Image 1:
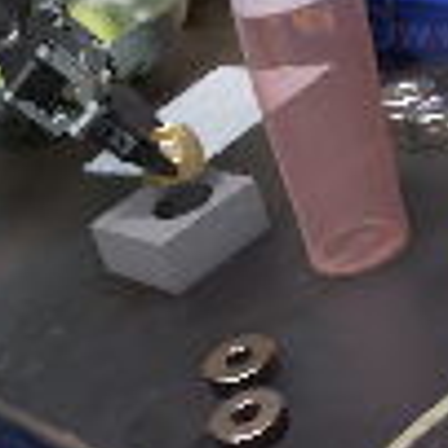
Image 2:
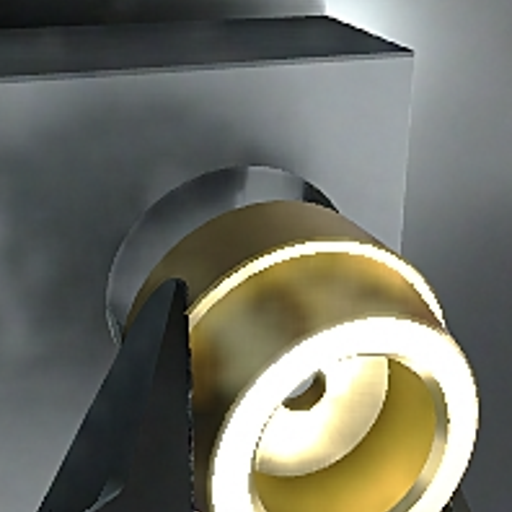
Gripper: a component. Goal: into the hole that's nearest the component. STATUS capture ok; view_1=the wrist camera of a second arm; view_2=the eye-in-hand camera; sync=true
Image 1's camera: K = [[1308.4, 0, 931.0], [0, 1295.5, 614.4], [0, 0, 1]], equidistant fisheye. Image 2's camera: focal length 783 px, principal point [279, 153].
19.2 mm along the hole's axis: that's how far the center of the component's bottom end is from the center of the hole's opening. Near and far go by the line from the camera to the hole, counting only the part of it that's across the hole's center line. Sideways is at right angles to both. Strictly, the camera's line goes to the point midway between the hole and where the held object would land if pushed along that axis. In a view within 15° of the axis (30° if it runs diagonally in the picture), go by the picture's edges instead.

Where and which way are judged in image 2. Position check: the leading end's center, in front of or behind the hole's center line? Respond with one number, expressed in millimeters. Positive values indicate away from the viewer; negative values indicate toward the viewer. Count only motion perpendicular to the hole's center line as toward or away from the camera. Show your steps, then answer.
Image 2: leading end at [264, 338], hole at [236, 287]
Image 1: leading end at [175, 172], hole at [182, 201]
Let g be the gap along the axis, d the offset away from image 2's camera, and s the offset to the right in image 2
s ≈ -0.3 mm
In image 2 it looks 8.0 mm out along the axis: 0.55 g + 0.84 d = 8.0
In image 1 it looks 18.6 mm out along the axis: 0.92 g - 0.33 d - 0.22 s = 18.6
Solving: g = 19.1 mm, d = -3.0 mm
So: -3.0
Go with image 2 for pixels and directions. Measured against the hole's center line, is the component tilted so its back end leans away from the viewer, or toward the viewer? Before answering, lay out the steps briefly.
If it were straight, the component would be seen about 37° from end-on
It's seen about 35° from end-on
Its back end leans 37 - 35 = 2° toward the viewer, so its leading end points away from the viewer
So: Toward
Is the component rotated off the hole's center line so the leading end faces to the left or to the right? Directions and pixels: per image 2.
Left
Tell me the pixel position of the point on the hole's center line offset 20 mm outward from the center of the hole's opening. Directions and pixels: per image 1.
[173, 173]
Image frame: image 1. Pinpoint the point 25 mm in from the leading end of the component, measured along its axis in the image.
[166, 136]
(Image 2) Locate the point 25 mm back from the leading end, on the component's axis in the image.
[345, 443]
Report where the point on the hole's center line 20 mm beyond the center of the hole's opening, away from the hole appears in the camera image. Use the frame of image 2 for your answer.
[277, 355]
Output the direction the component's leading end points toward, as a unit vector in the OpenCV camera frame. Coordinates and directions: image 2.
[-0.37, -0.25, 0.89]
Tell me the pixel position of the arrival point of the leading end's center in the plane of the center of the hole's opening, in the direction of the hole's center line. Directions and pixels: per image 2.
[226, 275]
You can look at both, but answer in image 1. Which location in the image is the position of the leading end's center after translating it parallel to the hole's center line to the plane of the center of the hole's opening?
[184, 198]
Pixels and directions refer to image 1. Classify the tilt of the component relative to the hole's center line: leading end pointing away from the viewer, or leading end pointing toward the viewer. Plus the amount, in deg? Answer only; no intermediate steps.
0°
